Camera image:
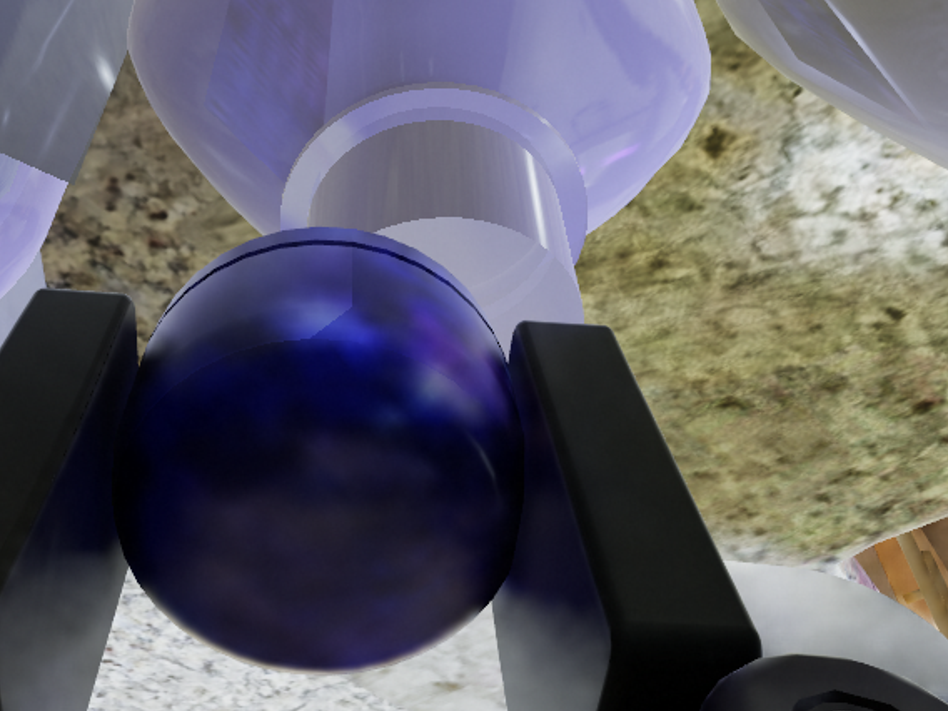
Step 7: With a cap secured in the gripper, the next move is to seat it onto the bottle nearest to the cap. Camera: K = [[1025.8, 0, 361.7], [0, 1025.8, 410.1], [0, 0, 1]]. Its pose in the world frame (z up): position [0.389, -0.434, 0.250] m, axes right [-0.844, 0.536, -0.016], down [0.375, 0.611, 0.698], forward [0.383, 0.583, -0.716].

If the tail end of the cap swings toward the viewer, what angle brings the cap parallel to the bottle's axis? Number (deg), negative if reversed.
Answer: -15
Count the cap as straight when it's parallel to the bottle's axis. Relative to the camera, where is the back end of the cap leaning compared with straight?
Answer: Toward the camera
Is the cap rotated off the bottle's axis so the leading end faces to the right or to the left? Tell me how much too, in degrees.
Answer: Left, 1°
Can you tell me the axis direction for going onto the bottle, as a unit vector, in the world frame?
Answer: [0.00, 0.00, -1.00]
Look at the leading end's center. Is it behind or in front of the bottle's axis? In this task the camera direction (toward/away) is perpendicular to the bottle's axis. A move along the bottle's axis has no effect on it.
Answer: In front
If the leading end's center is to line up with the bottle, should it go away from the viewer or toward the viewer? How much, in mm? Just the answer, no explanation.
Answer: Away, 0.7 mm
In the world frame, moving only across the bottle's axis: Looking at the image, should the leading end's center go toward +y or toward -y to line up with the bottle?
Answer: +y
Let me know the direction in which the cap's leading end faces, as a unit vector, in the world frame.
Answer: [0.16, 0.21, -0.97]
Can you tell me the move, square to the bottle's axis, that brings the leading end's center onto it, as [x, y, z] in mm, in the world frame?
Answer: [-8.2, 5.9, 0.0]
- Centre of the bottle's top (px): (440, 337)
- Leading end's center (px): (326, 399)
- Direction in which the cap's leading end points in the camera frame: [-0.01, -0.49, 0.87]
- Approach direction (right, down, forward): [0.02, -0.70, 0.72]
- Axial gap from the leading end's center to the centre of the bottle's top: 8.9 mm
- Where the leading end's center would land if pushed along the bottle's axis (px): (330, 332)
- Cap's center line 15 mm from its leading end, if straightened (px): (317, 538)
